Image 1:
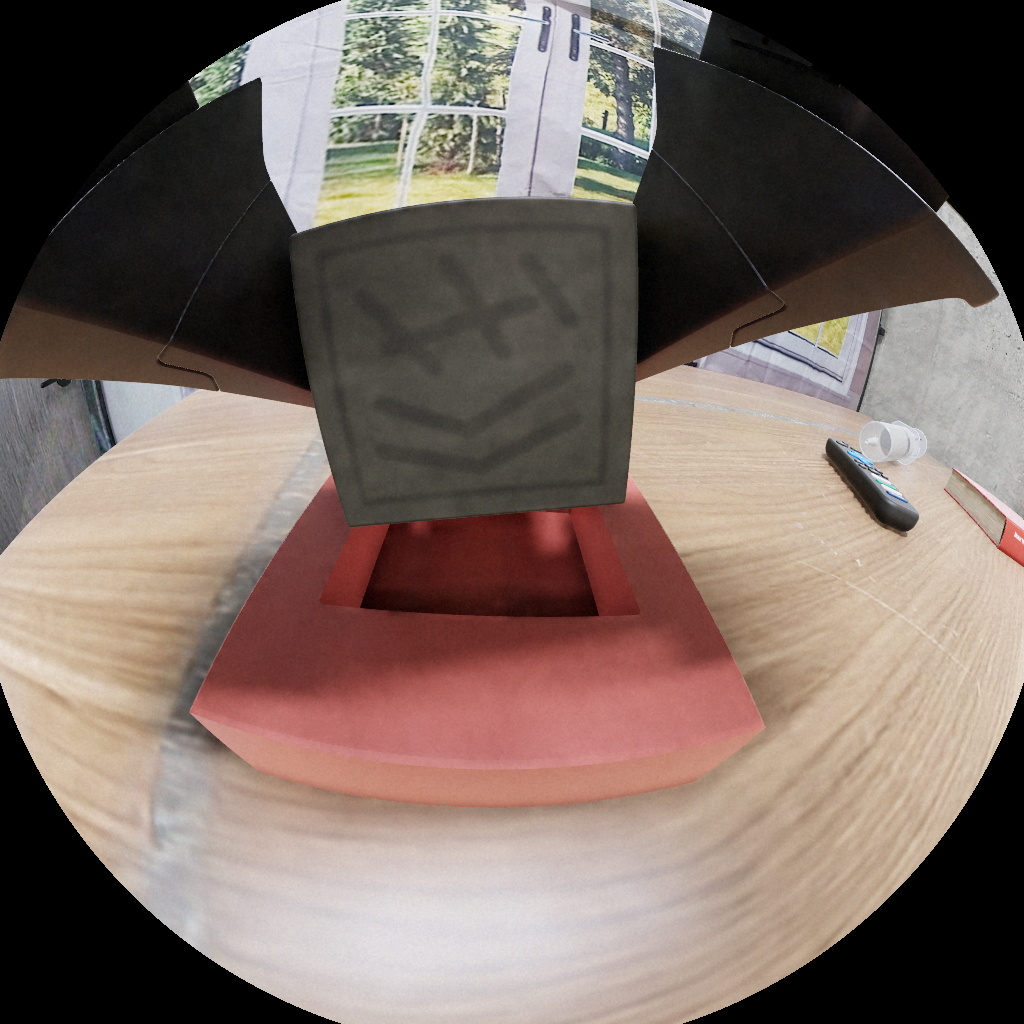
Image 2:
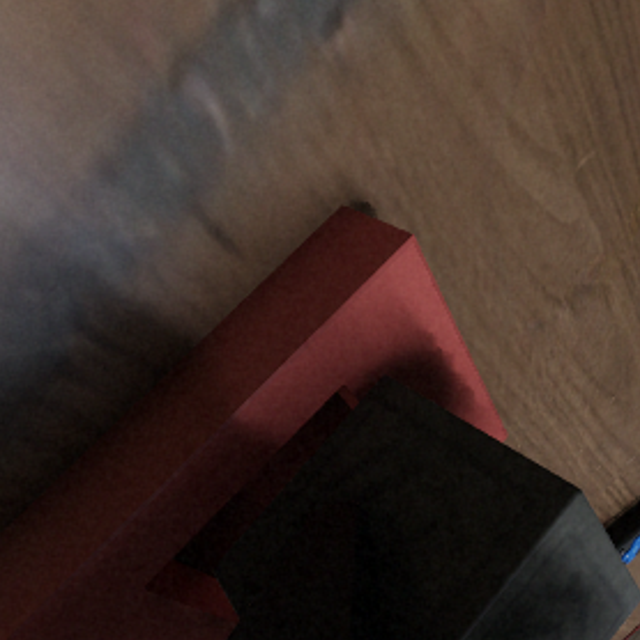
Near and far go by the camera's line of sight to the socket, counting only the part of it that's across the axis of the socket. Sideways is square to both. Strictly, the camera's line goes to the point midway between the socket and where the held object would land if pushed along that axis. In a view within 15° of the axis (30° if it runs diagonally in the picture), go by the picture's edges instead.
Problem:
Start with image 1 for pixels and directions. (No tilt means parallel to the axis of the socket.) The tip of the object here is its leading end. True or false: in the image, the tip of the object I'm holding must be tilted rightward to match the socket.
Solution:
False
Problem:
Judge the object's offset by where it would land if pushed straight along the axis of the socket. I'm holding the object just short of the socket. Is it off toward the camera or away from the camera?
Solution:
It's off away from the camera.
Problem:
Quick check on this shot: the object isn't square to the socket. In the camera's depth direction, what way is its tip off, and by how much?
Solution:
Toward the camera, 2°
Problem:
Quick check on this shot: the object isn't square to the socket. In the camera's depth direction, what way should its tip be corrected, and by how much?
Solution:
Away from the camera, 2°
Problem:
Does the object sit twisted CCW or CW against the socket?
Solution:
It sits twisted 2° CCW.
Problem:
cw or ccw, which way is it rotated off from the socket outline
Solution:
ccw
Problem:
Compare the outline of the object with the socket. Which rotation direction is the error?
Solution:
Counterclockwise
